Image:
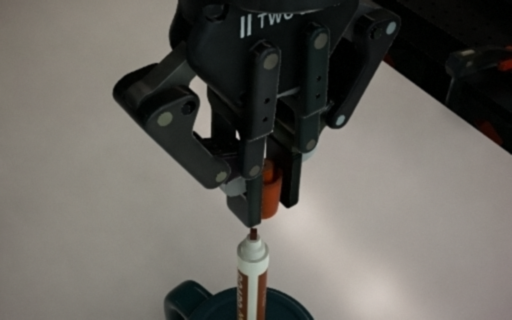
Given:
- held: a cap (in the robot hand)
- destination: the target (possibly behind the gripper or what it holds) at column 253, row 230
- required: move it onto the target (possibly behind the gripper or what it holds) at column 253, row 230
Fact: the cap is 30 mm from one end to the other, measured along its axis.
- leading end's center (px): [260, 206]
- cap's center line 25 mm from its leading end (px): [262, 172]
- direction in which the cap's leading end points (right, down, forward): [-0.03, 0.72, 0.69]
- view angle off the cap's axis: 42°
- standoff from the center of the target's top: 15 mm
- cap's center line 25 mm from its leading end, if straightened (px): [262, 172]
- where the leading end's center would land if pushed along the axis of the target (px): [260, 225]

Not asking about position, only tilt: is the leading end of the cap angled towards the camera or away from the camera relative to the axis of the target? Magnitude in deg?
0°

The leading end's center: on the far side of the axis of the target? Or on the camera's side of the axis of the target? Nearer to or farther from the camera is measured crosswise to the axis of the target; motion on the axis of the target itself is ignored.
far side

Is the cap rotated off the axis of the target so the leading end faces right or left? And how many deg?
left, 1°
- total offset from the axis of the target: 5 mm
